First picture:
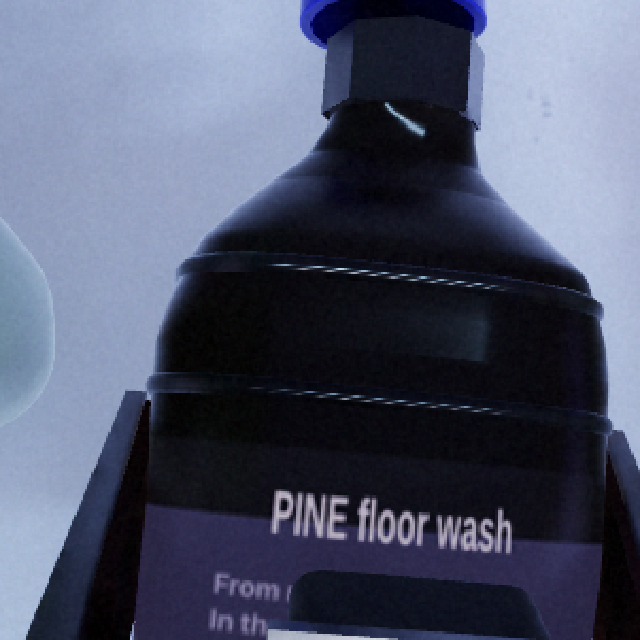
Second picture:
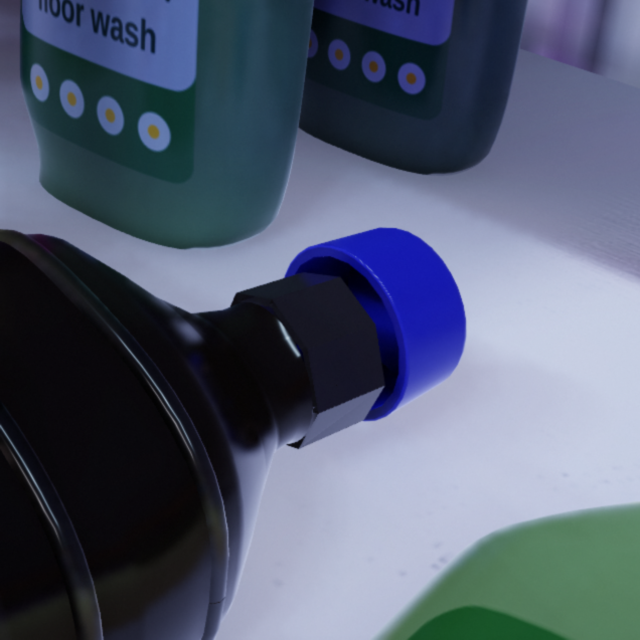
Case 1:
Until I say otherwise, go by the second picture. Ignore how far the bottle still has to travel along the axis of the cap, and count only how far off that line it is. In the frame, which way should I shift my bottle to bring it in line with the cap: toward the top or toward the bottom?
top
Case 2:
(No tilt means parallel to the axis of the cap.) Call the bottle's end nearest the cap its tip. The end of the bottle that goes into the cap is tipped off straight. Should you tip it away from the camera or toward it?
away
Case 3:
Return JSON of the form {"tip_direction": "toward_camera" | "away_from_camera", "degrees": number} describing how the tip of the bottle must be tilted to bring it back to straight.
{"tip_direction": "away_from_camera", "degrees": 3}
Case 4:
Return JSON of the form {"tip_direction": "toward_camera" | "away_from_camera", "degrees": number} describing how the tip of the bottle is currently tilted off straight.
{"tip_direction": "toward_camera", "degrees": 3}
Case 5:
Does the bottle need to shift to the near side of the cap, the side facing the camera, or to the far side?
far
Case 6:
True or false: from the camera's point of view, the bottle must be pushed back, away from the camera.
True
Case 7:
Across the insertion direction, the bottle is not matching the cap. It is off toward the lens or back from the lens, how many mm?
Toward the lens, 2.1 mm.
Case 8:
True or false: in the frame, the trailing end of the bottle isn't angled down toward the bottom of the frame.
True
